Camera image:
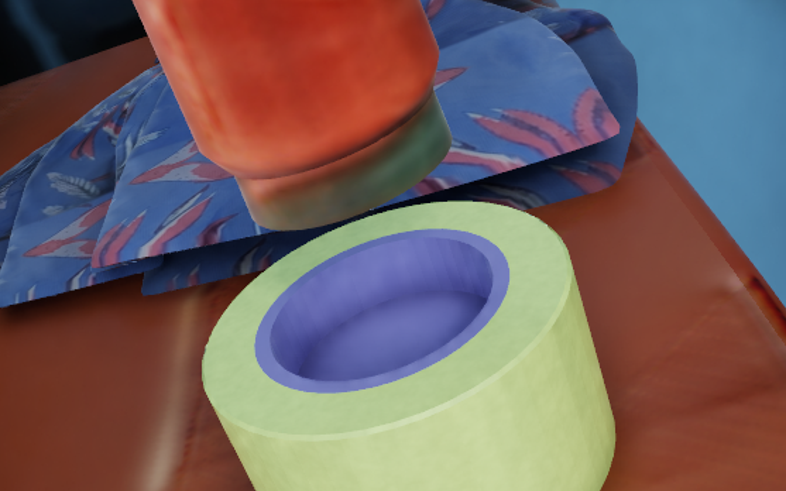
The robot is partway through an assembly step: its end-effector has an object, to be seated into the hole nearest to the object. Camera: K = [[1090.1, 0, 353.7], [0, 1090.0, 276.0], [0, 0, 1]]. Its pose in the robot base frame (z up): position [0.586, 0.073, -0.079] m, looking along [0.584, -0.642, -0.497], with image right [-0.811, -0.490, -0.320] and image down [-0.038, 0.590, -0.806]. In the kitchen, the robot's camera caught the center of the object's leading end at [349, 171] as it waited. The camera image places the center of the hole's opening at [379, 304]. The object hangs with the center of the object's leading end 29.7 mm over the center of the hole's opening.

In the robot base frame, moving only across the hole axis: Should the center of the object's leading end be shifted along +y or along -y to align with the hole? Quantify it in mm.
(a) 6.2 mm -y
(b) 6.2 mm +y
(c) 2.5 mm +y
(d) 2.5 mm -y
a

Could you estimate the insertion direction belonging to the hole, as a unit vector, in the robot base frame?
[0.00, 0.00, -1.00]

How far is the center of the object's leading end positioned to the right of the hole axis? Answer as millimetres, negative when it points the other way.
3.1

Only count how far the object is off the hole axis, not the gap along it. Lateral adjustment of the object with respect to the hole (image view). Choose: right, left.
Left

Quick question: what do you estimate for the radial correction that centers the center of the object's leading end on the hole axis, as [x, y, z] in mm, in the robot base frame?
[9.4, -6.2, 0.0]

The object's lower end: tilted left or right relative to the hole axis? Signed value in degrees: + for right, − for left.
2

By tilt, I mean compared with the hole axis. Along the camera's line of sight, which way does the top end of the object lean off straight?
Away from the camera

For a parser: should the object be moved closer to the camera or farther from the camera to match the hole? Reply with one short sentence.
It should be moved farther from the camera.

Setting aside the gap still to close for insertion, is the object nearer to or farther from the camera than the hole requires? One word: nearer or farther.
nearer

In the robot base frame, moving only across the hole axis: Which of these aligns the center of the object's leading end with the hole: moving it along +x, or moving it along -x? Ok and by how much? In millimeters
+x, 9.4 mm
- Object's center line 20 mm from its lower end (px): [297, 46]
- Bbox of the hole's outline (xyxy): [269, 237, 492, 381]
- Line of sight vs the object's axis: 69°
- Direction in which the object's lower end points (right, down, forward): [0.36, 0.82, 0.45]
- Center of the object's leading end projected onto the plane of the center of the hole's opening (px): [409, 330]
